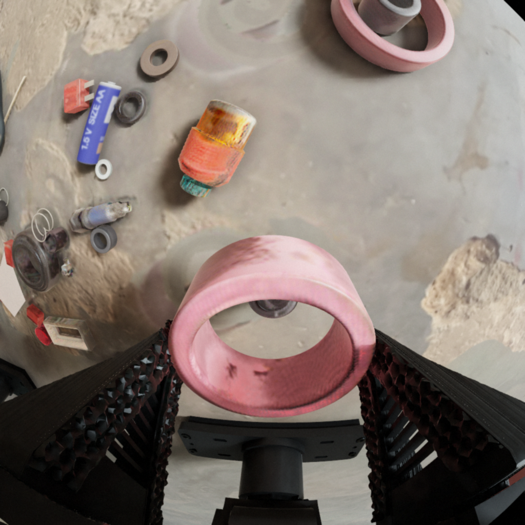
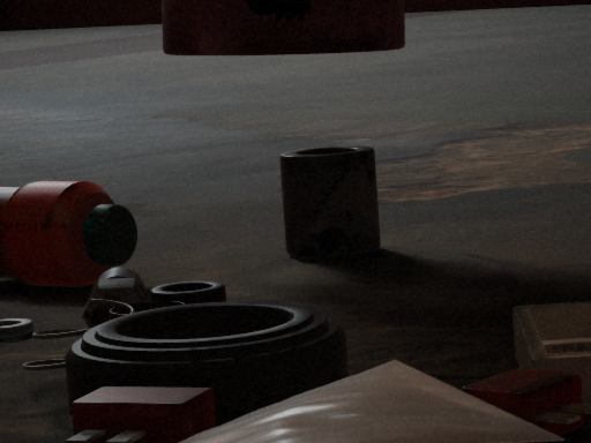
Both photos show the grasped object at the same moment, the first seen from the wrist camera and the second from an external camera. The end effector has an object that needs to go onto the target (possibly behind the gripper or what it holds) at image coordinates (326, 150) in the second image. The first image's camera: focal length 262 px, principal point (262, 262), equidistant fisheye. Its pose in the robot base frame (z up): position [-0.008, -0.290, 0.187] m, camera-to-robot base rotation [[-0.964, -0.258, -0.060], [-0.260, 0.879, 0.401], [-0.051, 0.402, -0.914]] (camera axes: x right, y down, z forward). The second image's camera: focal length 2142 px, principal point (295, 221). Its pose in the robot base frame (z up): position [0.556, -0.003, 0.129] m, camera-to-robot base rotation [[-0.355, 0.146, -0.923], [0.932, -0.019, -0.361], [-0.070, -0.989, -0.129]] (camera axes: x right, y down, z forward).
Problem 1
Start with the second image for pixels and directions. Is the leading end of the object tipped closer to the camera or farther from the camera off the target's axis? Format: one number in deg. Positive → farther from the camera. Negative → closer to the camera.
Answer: -1

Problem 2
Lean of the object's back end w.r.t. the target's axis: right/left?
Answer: right

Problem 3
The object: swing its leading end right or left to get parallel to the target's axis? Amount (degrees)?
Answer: right, 3°

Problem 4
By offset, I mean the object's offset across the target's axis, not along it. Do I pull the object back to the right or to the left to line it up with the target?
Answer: right

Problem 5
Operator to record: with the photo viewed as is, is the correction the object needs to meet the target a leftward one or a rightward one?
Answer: Rightward
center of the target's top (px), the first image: (272, 298)
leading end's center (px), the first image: (271, 314)
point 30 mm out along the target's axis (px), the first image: (271, 333)
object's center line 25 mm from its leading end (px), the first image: (271, 358)
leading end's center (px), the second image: (284, 51)
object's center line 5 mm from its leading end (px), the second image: (283, 33)
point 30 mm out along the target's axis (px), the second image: (319, 47)
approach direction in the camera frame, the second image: [0.07, 0.99, 0.13]
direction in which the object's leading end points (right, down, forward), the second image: [0.02, 0.99, 0.11]
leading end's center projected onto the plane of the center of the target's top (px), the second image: (291, 152)
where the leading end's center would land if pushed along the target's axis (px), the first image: (272, 280)
